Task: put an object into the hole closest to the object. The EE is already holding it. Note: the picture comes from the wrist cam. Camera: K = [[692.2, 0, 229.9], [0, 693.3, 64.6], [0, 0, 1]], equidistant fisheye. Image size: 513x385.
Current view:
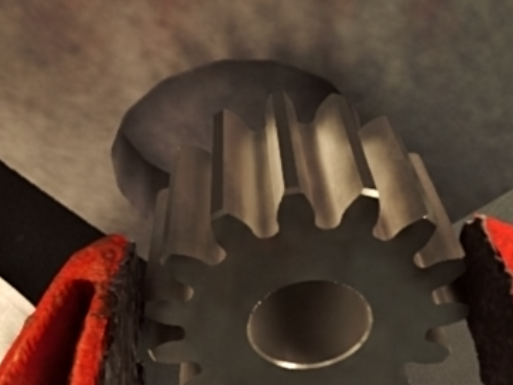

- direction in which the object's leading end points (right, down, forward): [-0.01, -0.39, 0.92]
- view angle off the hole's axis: 44.5°
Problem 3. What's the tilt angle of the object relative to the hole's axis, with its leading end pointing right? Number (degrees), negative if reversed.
1.9
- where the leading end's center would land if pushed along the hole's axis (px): (283, 154)
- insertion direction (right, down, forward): [-0.07, -0.59, 0.80]
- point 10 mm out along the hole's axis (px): (244, 205)
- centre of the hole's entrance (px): (238, 161)
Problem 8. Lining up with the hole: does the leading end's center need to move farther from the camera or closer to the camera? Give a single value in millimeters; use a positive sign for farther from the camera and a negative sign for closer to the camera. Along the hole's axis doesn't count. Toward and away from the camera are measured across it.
0.2
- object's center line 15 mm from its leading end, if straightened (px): (308, 290)
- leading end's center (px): (293, 212)
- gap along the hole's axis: 13.2 mm
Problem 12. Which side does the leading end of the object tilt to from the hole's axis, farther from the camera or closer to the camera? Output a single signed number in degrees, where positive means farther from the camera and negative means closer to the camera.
13.6
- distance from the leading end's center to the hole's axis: 7.6 mm
